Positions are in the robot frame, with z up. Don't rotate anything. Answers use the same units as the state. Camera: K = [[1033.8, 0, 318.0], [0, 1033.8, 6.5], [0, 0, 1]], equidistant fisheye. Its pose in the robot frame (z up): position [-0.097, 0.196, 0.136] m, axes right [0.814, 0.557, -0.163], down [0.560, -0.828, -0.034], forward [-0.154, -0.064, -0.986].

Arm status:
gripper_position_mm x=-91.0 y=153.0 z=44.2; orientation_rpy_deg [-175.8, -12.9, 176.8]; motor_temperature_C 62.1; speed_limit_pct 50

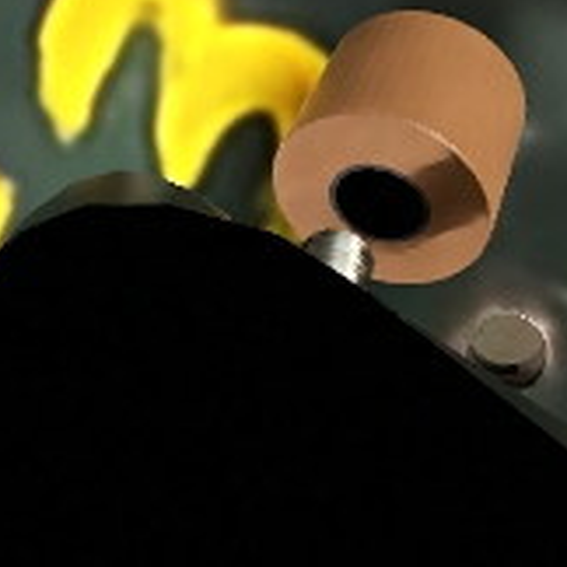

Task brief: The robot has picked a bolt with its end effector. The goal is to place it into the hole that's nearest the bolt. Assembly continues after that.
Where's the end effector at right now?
x=-91.0 y=153.0 z=44.2
